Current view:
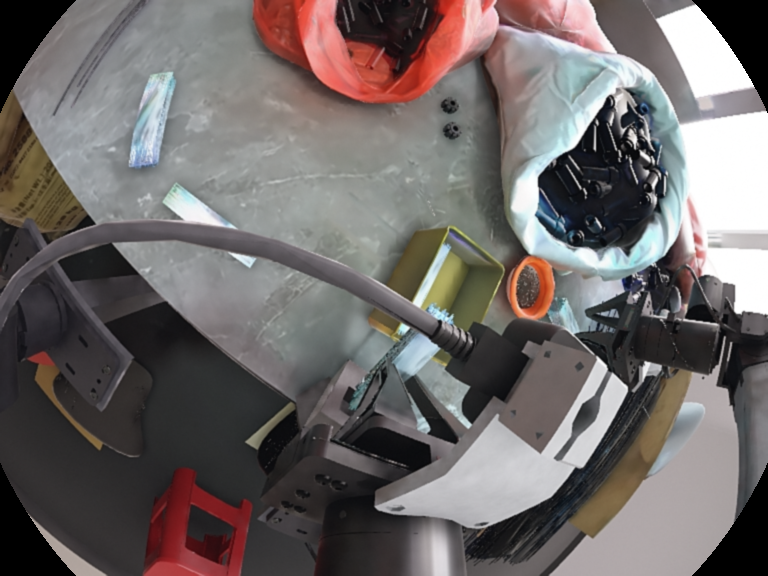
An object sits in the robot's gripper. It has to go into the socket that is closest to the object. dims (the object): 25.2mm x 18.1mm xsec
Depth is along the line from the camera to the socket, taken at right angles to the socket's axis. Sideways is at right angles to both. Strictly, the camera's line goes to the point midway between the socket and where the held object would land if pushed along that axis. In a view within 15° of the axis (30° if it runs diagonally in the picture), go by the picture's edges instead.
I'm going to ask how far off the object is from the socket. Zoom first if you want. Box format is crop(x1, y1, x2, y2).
crop(320, 320, 450, 450)
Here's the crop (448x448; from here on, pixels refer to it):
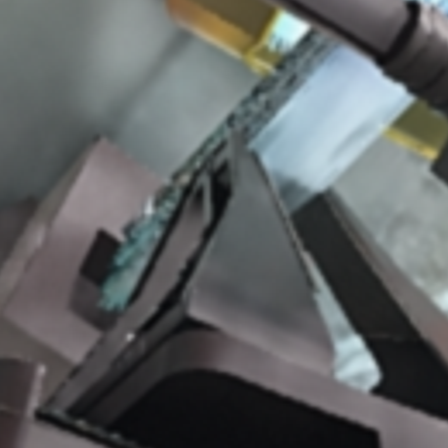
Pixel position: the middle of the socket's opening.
(119, 290)
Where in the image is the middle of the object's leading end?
(138, 286)
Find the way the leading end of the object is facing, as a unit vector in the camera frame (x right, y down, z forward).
[-0.55, 0.73, 0.41]
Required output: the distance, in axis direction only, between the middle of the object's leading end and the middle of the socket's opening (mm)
3.0
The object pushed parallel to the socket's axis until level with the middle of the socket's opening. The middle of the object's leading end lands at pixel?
(131, 292)
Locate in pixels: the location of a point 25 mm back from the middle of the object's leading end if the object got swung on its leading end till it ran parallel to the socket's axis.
(200, 226)
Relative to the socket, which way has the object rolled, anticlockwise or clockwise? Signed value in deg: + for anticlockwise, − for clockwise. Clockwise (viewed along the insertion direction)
2
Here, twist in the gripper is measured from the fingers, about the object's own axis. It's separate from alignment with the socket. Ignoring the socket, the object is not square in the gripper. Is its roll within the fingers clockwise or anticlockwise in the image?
Clockwise
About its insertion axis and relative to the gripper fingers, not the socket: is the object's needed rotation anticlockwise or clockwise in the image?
anticlockwise
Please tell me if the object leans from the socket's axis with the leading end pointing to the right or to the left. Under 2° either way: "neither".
neither
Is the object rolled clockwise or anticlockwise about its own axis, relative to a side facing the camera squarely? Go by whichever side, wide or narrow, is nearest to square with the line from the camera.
Anticlockwise
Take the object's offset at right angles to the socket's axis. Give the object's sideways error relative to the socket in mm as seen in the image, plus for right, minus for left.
+2.5 mm
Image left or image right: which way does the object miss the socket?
Image right
